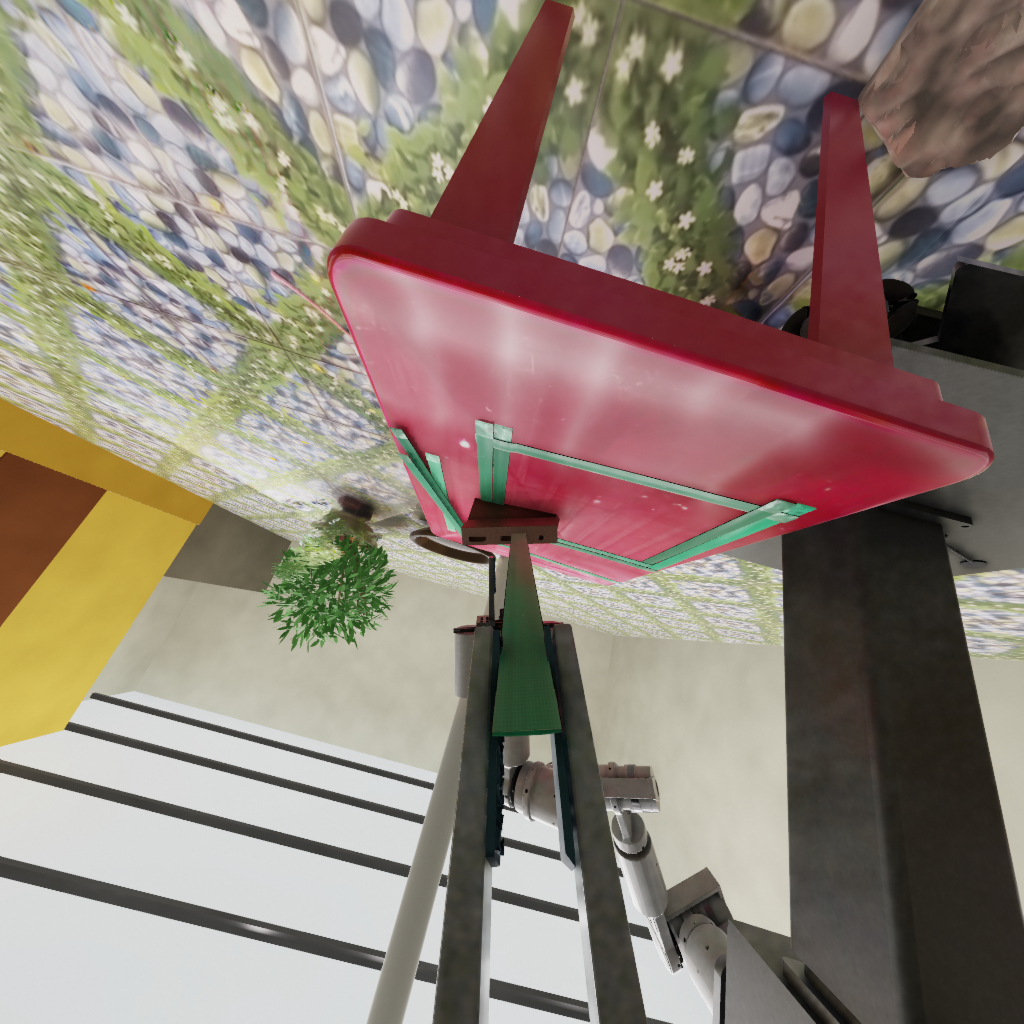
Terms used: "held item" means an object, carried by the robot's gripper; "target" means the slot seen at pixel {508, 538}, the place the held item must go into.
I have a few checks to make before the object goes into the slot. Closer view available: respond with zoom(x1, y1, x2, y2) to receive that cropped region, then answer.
zoom(470, 460, 570, 560)
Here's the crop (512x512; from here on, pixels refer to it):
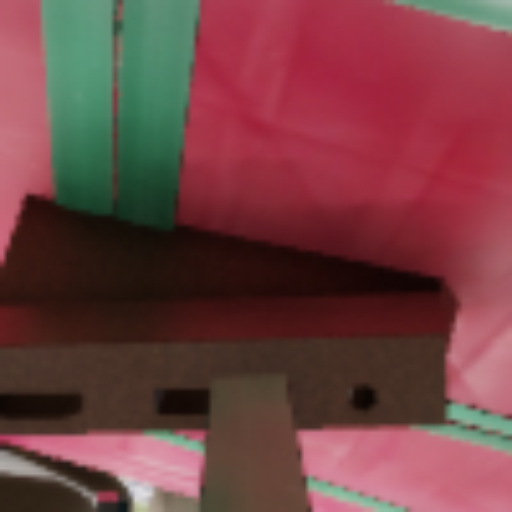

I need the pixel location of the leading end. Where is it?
(249, 379)

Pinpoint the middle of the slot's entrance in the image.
(199, 402)

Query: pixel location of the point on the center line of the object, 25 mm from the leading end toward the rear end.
(249, 399)

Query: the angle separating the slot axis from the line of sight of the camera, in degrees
19.2°

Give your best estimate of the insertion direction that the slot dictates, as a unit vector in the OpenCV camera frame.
[0.09, -0.24, 0.97]

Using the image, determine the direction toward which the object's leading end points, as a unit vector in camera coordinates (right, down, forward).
[0.01, -0.09, 1.00]

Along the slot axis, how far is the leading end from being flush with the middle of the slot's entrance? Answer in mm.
Unclear at this size: about 9 to 49 mm. A closer look would settle it.

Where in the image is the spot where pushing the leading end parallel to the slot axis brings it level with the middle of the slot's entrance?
(257, 342)

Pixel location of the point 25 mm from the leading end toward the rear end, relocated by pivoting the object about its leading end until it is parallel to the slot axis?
(239, 417)

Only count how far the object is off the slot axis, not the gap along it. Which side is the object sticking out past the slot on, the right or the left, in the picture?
right

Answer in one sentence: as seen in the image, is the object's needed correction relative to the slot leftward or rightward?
Its needed correction is leftward.

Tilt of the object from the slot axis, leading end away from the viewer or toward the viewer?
Away

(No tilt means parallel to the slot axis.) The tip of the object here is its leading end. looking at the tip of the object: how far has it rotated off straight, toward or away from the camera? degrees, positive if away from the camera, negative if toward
+9.5°

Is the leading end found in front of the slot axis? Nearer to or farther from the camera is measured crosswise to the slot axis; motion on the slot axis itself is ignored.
Yes

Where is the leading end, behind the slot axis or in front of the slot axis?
In front

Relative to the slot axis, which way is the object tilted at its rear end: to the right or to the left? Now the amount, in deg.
Right, 2.0°

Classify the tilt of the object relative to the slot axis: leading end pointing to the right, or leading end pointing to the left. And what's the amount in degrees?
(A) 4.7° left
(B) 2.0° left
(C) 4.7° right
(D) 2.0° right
B
